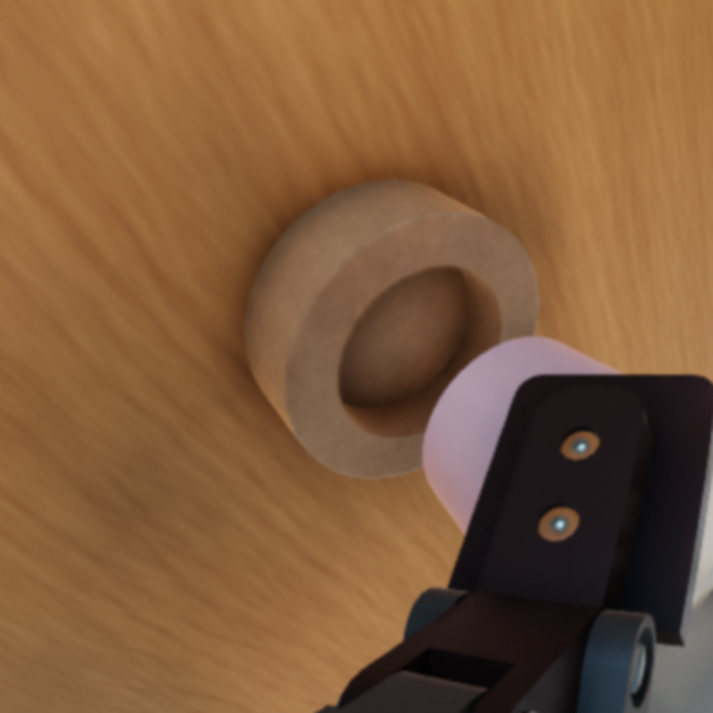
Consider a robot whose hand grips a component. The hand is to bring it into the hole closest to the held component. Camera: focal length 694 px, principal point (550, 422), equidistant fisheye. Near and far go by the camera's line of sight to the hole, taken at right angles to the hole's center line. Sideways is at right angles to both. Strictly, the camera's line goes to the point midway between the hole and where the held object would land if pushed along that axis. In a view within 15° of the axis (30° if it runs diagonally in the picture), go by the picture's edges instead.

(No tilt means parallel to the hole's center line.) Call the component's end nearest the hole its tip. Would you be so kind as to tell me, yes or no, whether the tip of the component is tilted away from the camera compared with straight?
Yes
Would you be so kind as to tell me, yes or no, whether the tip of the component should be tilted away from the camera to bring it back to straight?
No
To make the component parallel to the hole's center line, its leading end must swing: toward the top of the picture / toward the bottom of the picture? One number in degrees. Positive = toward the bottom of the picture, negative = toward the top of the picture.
0
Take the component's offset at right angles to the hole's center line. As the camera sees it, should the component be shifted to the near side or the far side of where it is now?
the near side
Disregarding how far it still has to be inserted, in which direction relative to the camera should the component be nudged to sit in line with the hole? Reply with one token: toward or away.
toward
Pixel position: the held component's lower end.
(508, 427)
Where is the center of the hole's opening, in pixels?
(424, 355)
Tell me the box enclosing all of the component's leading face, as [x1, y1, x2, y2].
[422, 336, 585, 509]
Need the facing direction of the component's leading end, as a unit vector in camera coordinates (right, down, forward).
[-0.61, -0.48, 0.63]
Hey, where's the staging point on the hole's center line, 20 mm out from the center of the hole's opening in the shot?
(470, 395)
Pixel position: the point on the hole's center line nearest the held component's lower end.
(503, 424)
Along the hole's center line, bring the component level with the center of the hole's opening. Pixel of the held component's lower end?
(430, 359)
